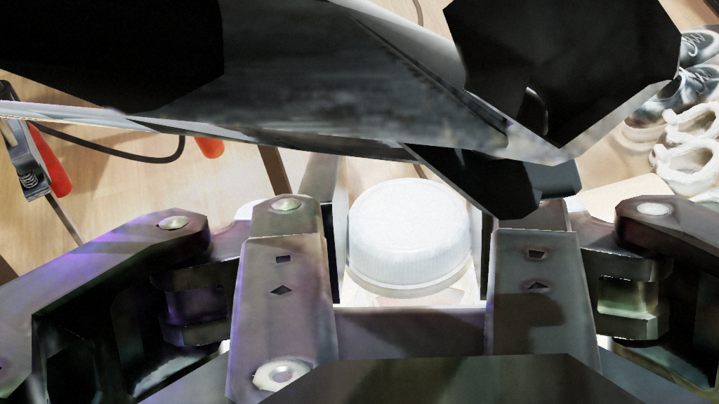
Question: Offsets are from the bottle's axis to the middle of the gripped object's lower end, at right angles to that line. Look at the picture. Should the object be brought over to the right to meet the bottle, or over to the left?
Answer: right
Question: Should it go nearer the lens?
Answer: Yes
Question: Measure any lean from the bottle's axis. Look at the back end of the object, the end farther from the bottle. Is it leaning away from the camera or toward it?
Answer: Away
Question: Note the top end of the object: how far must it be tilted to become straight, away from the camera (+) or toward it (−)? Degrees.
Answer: -11°
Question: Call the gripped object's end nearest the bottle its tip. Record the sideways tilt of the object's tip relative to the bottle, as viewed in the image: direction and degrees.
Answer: Left, 2°
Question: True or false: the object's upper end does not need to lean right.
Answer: true
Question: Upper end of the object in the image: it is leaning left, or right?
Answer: right
